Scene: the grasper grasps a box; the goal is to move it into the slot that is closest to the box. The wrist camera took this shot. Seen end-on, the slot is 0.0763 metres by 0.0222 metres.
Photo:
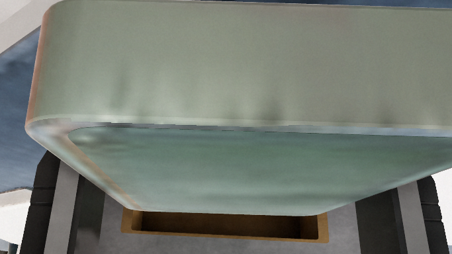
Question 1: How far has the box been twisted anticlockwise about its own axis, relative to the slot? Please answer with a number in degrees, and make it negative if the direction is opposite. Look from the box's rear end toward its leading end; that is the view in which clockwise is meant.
1
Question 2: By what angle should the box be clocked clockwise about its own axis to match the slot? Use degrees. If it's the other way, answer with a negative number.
1
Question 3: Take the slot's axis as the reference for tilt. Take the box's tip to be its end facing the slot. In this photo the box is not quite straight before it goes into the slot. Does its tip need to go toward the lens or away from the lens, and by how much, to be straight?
Toward the lens, 7°
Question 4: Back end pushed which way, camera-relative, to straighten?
Away from the camera.
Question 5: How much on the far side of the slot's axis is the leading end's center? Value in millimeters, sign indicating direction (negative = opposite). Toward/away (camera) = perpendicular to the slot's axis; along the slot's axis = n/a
5.4
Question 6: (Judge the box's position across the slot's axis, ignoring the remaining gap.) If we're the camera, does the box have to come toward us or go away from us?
toward us
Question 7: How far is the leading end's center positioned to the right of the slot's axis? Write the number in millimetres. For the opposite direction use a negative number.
-3.2
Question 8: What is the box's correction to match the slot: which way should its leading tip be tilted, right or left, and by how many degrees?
Right, 2 degrees
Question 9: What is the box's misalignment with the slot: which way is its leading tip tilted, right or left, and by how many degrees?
Left, 2 degrees
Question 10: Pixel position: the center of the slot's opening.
(225, 208)
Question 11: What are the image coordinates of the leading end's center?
(222, 189)
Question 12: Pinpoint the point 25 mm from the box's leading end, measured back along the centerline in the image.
(226, 177)
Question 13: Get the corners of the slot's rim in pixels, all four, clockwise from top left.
(137, 178), (315, 187), (318, 239), (130, 230)
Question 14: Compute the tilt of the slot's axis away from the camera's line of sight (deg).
15
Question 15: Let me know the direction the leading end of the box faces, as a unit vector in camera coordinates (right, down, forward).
[-0.02, 0.28, 0.96]
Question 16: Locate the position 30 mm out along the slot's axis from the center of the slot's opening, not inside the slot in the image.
(231, 186)
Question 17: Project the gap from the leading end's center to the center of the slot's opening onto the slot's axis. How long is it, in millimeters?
Hard to tell from nearly end-on: probably 0 to 15 mm. A look from the side would settle it.
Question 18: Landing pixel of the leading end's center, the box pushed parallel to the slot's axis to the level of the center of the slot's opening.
(221, 194)
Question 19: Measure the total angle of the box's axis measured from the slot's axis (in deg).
7
